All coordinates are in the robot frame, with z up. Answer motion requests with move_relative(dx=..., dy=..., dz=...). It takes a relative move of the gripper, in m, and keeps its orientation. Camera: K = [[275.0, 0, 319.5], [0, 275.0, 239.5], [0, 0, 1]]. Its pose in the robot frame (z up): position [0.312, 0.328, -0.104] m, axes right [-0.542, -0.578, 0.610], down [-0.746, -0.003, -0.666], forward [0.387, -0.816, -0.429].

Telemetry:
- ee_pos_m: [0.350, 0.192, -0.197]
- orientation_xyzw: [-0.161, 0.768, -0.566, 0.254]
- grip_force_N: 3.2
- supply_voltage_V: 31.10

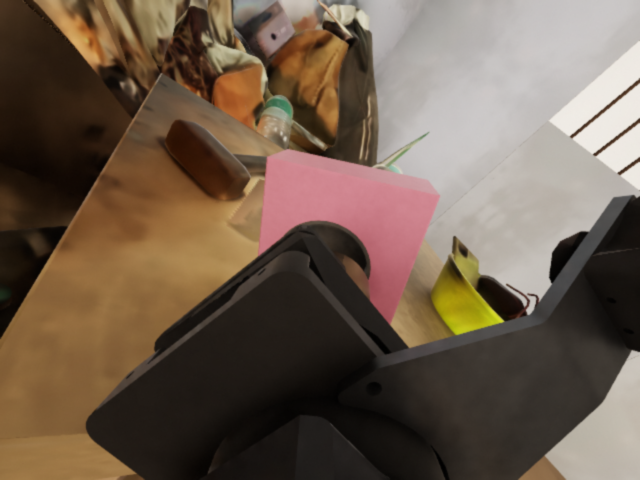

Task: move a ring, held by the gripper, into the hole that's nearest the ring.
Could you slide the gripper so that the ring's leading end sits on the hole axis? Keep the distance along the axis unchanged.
move_relative(dx=0.008, dy=0.005, dz=0.006)
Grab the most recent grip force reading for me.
3.2 N
